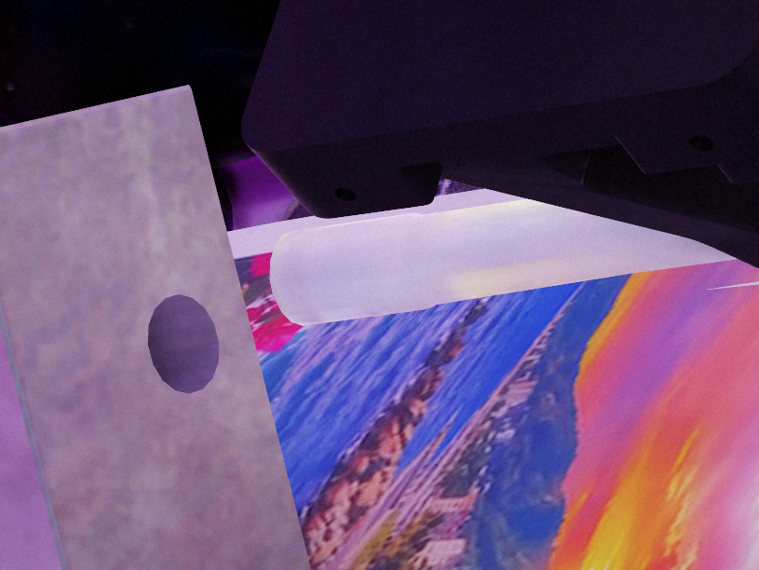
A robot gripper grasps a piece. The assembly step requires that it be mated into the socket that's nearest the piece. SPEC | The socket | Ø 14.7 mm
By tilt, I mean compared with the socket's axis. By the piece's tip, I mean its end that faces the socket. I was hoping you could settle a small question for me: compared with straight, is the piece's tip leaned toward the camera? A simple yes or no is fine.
Yes

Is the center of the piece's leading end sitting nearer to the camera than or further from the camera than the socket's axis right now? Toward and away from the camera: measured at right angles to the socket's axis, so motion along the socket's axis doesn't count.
Further

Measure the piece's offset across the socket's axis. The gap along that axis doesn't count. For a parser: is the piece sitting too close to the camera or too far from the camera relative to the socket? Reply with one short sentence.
It is too far from the camera.

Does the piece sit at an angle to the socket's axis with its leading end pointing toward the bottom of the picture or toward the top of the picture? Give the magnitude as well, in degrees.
Up, 2 deg
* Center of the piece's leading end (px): (292, 279)
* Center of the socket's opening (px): (183, 343)
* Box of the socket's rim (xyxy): [147, 294, 219, 393]
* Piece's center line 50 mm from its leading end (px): (583, 234)
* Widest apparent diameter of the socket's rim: 100 px
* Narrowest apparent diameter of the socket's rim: 69 px
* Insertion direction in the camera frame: [-0.75, 0.13, 0.65]
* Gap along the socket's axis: 22 mm
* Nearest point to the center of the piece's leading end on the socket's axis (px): (291, 323)
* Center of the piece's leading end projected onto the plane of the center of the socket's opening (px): (184, 300)
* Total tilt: 7 deg
